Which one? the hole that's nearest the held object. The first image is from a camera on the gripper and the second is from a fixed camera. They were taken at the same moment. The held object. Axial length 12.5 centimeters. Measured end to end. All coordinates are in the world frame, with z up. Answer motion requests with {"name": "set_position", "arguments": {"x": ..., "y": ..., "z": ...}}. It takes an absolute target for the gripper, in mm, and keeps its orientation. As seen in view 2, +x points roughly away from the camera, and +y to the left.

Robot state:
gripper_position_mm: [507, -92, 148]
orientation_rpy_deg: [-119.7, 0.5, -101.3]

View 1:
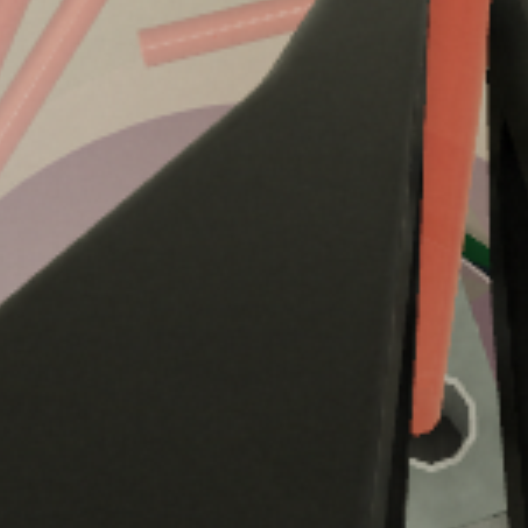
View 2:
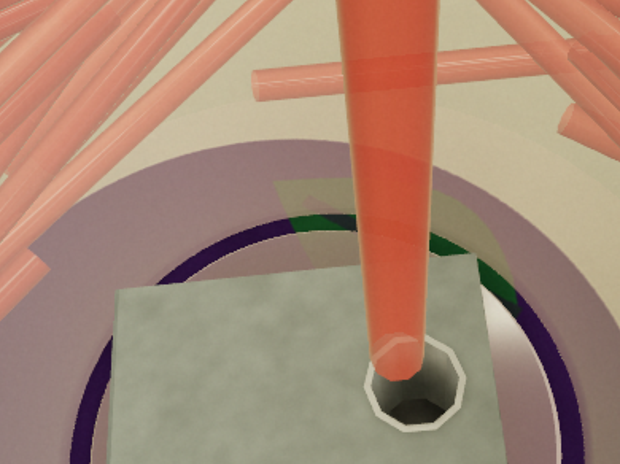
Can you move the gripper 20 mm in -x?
{"name": "set_position", "arguments": {"x": 487, "y": -92, "z": 148}}
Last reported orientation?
[-119.7, 0.5, -101.3]
